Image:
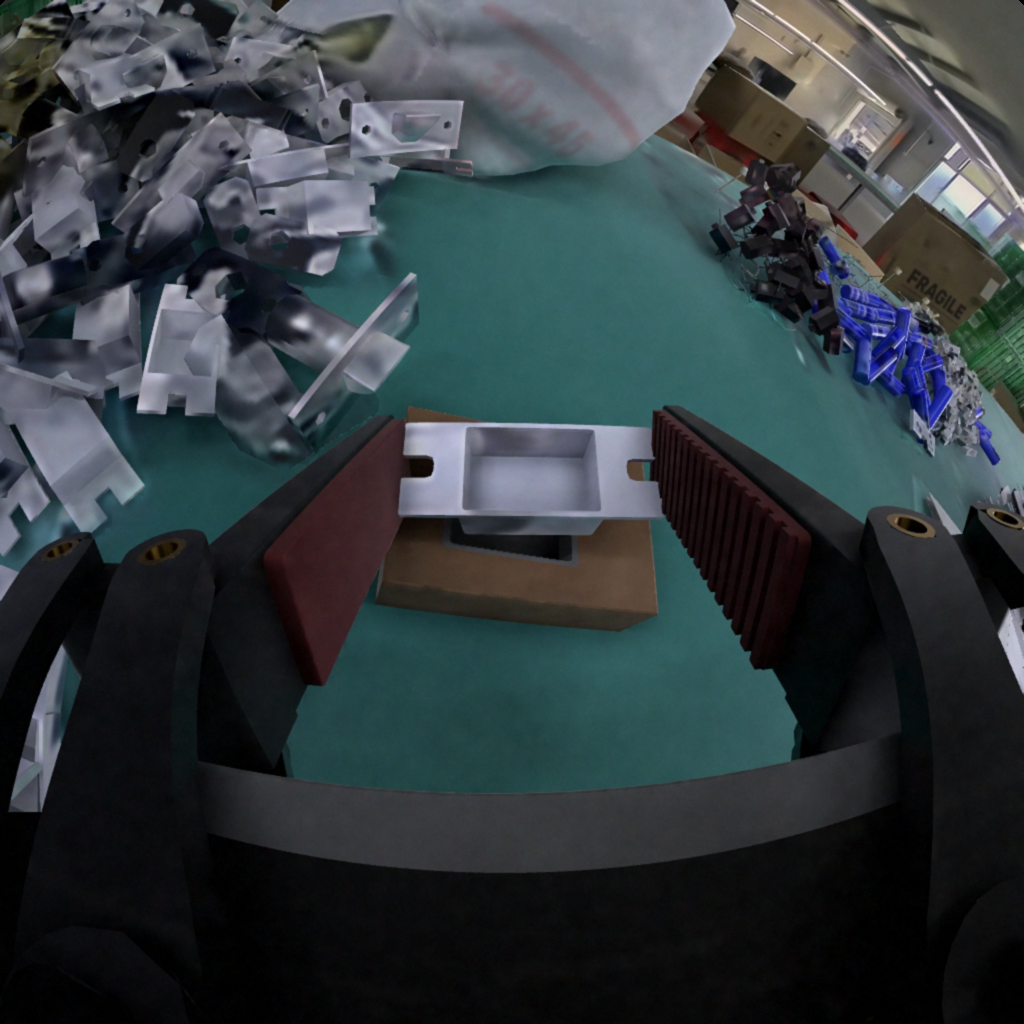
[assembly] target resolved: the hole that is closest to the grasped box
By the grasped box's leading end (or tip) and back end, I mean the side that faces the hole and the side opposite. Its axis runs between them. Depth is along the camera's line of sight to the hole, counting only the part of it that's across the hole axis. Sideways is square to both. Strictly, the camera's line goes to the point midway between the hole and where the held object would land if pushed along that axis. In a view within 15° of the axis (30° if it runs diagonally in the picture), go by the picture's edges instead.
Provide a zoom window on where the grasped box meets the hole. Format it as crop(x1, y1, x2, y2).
crop(400, 360, 630, 590)
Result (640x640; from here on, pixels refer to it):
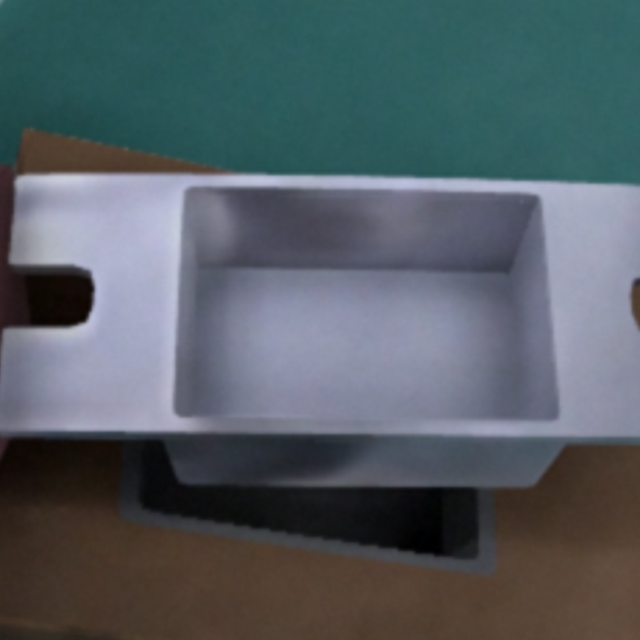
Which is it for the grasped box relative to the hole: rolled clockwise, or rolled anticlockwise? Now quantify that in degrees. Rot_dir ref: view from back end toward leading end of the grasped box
2° anticlockwise
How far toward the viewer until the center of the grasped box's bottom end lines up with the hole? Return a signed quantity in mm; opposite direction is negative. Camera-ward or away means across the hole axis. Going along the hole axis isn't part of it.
-0.5
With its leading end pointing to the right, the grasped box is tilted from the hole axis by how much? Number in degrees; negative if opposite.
13
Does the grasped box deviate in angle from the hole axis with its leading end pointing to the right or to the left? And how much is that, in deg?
13° right
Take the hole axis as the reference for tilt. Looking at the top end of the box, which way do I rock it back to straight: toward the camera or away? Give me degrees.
Away from the camera, 13°
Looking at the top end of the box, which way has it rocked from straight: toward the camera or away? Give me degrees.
Toward the camera, 13°
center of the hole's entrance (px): (318, 420)
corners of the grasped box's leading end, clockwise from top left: (184, 263), (520, 269), (536, 490), (175, 487)
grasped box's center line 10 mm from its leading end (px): (362, 324)
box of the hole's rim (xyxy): [138, 280, 479, 561]
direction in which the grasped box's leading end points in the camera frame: [-0.03, 0.39, 0.92]
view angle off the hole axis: 33°
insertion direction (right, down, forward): [-0.33, 0.42, 0.85]
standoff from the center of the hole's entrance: 11.1 mm
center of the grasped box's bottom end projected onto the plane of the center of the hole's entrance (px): (315, 423)
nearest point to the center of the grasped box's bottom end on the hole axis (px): (357, 370)
